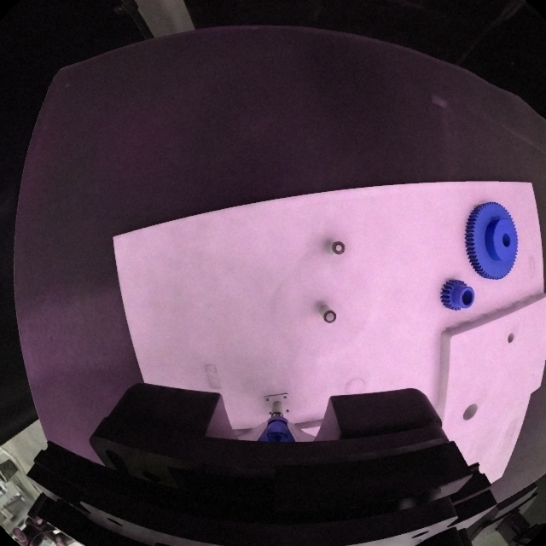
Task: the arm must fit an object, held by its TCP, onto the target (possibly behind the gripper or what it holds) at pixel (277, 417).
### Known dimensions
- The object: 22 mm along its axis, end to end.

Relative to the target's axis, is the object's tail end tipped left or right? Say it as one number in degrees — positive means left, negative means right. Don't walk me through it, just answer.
0
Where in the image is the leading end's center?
x=277, y=424
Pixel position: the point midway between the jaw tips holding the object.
x=276, y=427
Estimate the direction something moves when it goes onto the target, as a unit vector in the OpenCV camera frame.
[0.03, -0.06, 1.00]
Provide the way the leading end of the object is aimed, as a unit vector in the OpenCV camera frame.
[0.04, -0.13, 0.99]
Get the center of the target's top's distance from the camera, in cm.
17.9 cm
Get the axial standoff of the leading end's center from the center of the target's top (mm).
11.1 mm
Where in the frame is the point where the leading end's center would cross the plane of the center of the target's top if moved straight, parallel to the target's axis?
x=277, y=414
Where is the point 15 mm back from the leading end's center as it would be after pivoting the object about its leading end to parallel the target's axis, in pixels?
x=277, y=438
